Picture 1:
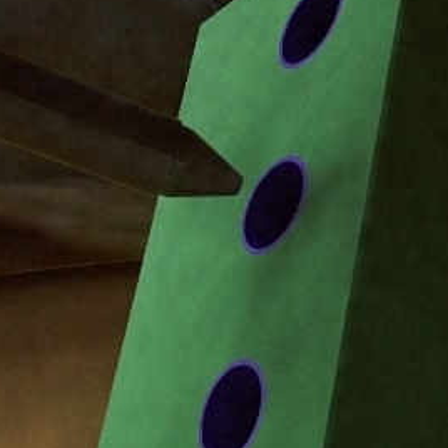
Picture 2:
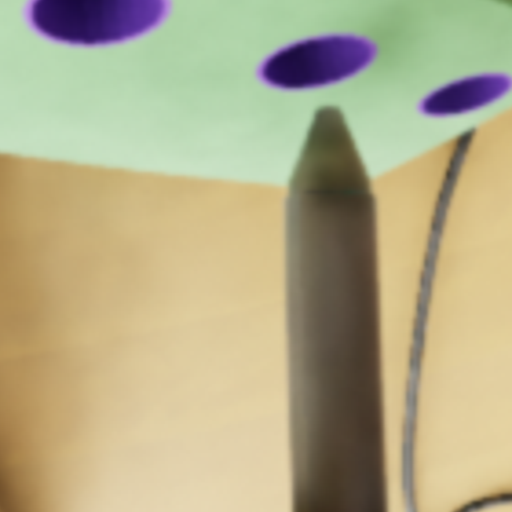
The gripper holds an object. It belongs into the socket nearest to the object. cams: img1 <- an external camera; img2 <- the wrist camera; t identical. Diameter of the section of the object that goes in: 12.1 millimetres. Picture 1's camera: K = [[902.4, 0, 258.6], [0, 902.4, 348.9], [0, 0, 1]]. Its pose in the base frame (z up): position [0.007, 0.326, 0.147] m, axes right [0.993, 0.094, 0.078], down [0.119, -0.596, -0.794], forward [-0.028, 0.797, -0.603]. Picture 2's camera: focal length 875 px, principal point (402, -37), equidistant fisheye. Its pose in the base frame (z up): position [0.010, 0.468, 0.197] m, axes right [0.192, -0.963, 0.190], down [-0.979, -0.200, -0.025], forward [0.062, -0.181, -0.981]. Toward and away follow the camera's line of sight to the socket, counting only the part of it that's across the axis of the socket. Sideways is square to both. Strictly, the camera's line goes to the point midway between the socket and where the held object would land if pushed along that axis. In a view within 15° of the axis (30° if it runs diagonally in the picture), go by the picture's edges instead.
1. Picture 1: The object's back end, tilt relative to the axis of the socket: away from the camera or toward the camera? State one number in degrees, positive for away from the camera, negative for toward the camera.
13
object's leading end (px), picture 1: (242, 187)
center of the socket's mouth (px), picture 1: (272, 204)
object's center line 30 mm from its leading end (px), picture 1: (54, 115)
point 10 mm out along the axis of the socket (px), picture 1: (222, 179)
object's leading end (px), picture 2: (328, 105)
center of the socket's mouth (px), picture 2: (317, 63)
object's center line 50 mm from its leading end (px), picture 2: (339, 484)
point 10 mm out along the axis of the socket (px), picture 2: (332, 131)
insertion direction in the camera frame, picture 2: [-0.24, -0.84, 0.49]
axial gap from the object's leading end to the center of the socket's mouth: 6.5 mm
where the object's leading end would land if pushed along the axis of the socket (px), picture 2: (318, 62)
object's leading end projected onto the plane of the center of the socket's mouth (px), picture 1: (274, 203)

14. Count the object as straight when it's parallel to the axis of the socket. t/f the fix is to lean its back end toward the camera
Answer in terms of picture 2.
true
